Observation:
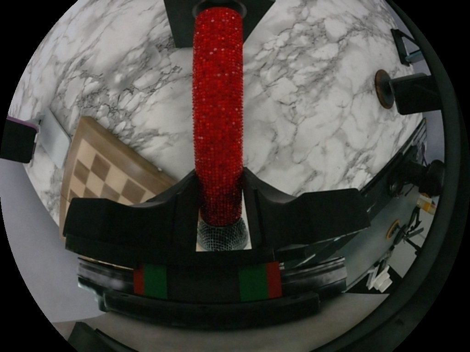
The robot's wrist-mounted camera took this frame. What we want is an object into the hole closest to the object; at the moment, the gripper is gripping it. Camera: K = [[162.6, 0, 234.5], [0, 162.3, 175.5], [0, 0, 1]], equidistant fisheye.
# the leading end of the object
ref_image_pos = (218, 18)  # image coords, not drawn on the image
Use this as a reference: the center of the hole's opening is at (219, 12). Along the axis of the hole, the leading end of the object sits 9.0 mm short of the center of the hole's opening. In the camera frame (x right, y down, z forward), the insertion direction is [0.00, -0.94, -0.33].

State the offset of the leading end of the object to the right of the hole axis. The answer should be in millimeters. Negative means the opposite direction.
0

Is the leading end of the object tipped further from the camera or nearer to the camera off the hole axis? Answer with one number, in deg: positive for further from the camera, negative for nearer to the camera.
-1

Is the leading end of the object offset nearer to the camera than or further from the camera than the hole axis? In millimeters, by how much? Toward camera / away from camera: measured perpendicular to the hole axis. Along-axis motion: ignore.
Nearer, 2 mm

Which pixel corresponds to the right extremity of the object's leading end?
(241, 19)

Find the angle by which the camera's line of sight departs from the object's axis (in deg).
54 deg

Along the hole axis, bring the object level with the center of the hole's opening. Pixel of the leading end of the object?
(219, 11)

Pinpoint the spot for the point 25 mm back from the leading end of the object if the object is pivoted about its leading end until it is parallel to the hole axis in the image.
(217, 40)

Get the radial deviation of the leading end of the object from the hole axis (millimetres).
2 mm

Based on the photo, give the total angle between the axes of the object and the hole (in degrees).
1 deg
